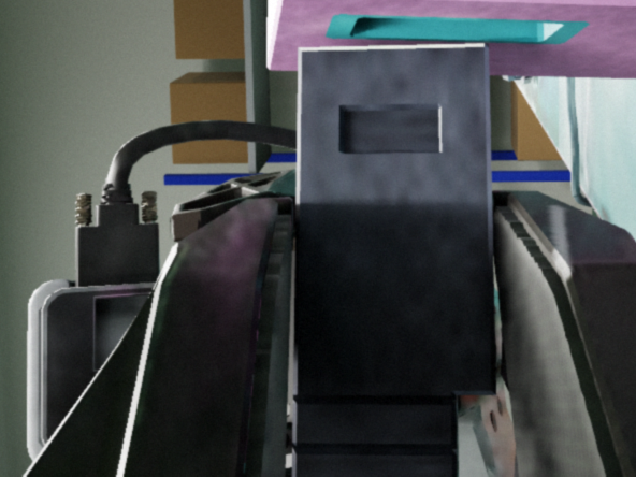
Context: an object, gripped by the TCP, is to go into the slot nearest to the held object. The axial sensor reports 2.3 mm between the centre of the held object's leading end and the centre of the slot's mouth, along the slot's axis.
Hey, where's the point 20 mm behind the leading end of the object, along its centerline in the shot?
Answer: (395, 252)

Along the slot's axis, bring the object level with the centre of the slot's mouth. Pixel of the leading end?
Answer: (394, 29)

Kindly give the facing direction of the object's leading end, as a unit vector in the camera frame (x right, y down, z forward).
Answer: [0.00, -0.98, 0.20]

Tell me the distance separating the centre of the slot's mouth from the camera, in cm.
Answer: 11.0 cm

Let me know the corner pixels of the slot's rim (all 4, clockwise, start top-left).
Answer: (358, 17), (565, 23), (542, 42), (348, 36)

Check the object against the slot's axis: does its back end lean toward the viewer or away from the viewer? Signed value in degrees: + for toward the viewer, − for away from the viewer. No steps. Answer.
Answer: 0

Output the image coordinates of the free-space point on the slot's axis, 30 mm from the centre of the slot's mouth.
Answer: (460, 334)

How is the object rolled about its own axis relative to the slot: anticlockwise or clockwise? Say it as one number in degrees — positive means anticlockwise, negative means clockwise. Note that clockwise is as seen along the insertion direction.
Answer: 13

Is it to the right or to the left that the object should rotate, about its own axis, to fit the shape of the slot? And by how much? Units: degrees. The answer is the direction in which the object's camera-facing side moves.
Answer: right, 13°

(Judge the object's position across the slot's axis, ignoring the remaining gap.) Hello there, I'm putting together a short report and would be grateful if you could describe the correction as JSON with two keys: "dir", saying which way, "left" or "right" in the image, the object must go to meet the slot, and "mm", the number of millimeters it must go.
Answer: {"dir": "right", "mm": 6.1}

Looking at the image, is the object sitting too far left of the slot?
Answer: Yes

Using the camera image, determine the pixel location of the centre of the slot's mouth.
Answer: (454, 30)

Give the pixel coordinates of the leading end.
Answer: (394, 51)

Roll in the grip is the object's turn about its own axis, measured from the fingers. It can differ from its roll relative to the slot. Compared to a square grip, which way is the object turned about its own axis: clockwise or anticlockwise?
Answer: anticlockwise

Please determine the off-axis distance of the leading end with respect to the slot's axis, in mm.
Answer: 6.1 mm

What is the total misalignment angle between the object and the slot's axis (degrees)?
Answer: 0°
